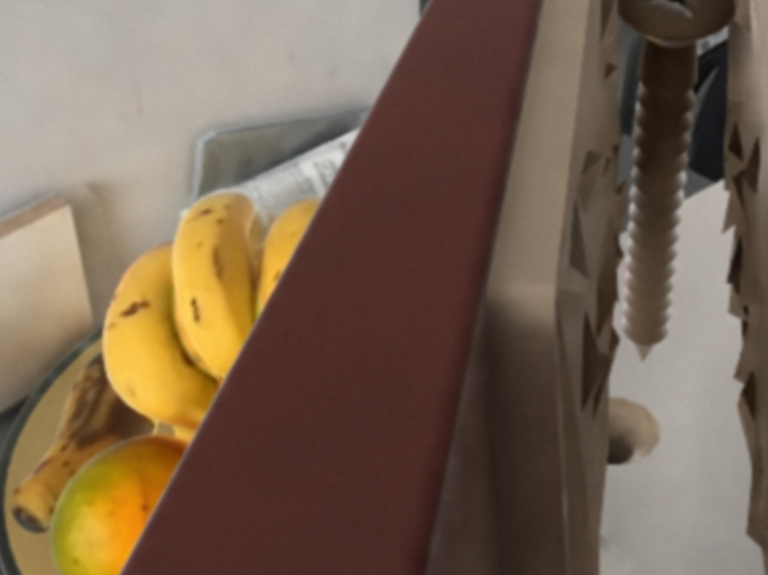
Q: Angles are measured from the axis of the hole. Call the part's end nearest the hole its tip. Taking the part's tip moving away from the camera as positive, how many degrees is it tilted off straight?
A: 16°
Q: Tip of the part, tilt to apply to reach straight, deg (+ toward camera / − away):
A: 16°
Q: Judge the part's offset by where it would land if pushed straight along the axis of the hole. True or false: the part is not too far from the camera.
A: True
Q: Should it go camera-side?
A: No.
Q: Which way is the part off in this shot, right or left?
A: It's off to the right.
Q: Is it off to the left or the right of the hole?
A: right
